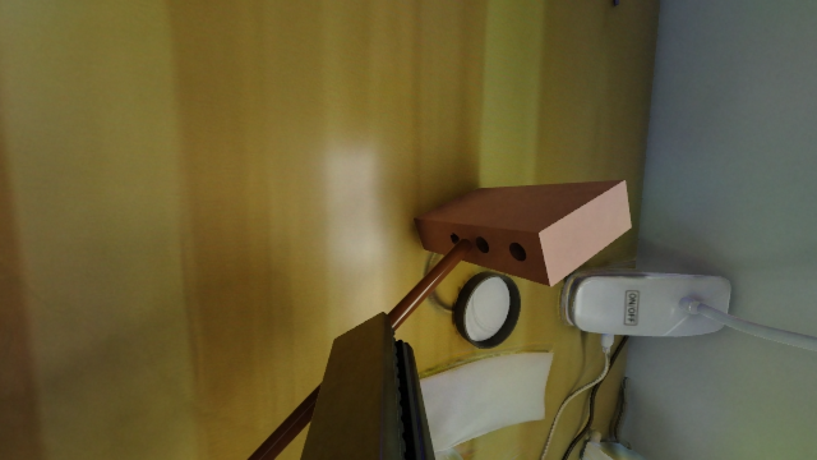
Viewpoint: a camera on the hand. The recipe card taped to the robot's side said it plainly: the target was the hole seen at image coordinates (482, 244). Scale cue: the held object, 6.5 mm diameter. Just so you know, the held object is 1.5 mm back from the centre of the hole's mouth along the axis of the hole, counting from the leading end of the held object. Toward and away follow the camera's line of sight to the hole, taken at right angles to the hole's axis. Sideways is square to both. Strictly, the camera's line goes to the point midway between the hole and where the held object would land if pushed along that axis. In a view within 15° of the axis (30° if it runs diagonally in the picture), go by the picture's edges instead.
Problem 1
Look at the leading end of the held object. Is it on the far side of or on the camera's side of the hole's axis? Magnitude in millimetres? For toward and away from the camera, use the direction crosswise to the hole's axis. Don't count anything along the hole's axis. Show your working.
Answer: Leading end at (467, 242), hole at (482, 244)
Gap along the axis ≈ 1.5 mm
Pushed straight in, it lands at (469, 241)
Its miss has a component of 8.8 px away from the camera
Scale that way ≈ 1.28 px/mm
Offset = 8.8 / 1.28 = 6.9 mm
Answer: far side, 6.9 mm
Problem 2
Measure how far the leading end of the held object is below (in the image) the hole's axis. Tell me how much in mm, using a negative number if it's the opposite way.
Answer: -3.9
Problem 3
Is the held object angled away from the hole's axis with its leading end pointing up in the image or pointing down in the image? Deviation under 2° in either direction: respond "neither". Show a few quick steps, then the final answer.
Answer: Leading end at (467, 242)
50 mm back along its center line: (388, 326)
If it were straight, that would be at (368, 297)
The difference has a component of 34.7 px down in the image
At about 2.7 px/mm, that's 34.7 / 2.7 = 12.9 mm
Its tail end leans asin(12.9 / 50) = 15° that way, so its leading end points up in the image
Answer: up
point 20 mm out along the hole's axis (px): (445, 265)
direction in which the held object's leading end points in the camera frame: [0.68, -0.61, 0.41]
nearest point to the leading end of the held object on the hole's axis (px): (479, 246)
